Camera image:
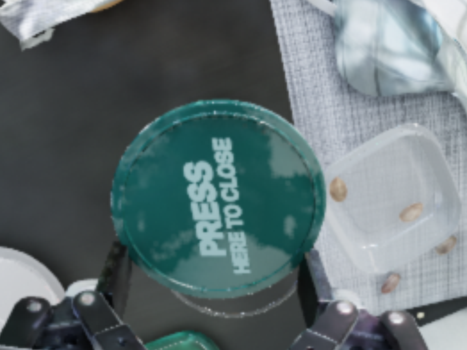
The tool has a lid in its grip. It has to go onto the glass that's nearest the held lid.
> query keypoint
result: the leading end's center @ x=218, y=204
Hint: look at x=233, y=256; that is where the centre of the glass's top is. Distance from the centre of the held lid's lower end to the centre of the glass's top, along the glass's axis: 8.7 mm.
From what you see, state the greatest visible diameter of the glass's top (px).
156 px

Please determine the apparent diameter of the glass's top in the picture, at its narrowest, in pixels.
133 px

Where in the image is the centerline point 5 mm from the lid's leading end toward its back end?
x=218, y=210

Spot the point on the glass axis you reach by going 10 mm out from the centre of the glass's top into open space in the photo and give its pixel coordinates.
x=233, y=268

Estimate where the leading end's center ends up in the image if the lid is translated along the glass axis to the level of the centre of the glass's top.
x=218, y=196

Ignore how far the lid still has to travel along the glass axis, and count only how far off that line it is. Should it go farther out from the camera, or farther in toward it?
Farther out from the camera, 29.8 mm.

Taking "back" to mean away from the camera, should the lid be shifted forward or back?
back
